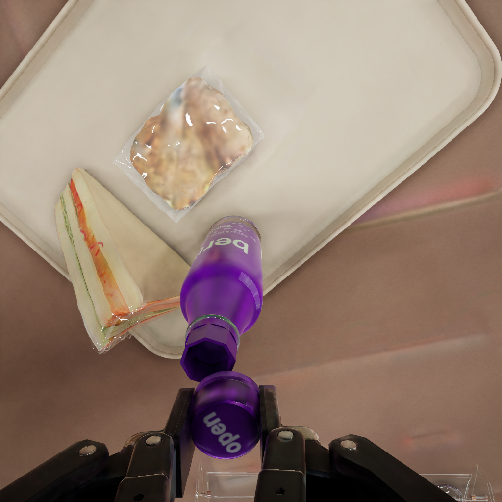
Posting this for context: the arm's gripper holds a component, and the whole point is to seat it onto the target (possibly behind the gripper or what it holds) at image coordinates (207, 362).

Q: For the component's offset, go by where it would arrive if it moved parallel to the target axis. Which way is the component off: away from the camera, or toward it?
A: away

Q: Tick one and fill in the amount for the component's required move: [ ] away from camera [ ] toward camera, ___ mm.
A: Toward camera, 12 mm

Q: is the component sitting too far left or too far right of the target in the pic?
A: too far right

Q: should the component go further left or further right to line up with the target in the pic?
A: further left

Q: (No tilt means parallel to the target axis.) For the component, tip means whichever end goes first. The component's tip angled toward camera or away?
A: away

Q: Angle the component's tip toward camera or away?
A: toward

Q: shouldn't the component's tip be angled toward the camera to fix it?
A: yes
